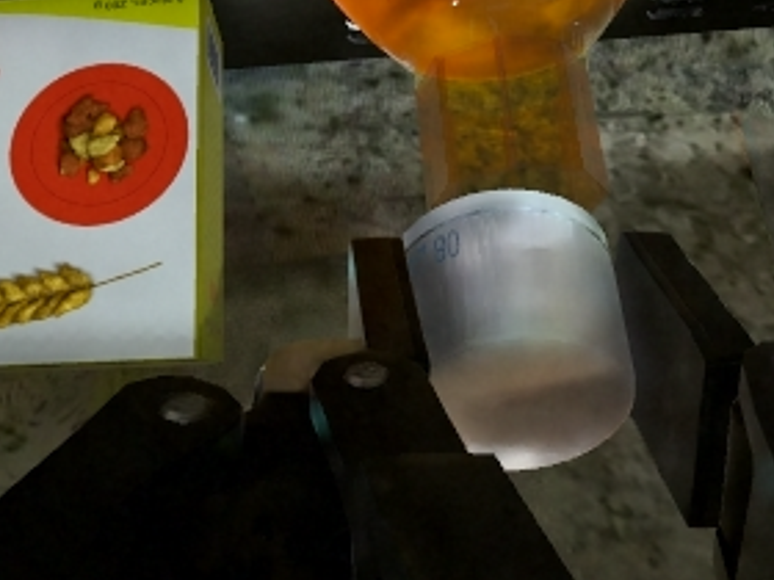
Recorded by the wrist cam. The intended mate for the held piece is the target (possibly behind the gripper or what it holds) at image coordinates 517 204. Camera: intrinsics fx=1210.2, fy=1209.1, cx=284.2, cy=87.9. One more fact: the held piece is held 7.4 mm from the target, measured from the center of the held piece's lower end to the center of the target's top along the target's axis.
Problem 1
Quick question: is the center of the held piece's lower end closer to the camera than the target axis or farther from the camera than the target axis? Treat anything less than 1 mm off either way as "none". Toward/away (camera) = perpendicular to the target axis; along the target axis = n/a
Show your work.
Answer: Leading end at [498, 264], target at [517, 204]
Gap along the axis ≈ 7.4 mm
Pushed straight on, it lands at [492, 217]
Its miss has a component of 9.8 px farther from the camera
Scale that way ≈ 2.86 px/mm
Offset = 9.8 / 2.86 = 3.4 mm
Final answer: farther
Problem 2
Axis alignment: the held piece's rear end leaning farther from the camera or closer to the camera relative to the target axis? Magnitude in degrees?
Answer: closer, 19°
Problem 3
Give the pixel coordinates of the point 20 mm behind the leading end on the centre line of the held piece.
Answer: [516, 382]
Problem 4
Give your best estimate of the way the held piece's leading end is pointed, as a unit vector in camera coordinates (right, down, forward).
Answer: [0.02, -0.65, 0.76]
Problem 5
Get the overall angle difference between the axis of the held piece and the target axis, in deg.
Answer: 19°
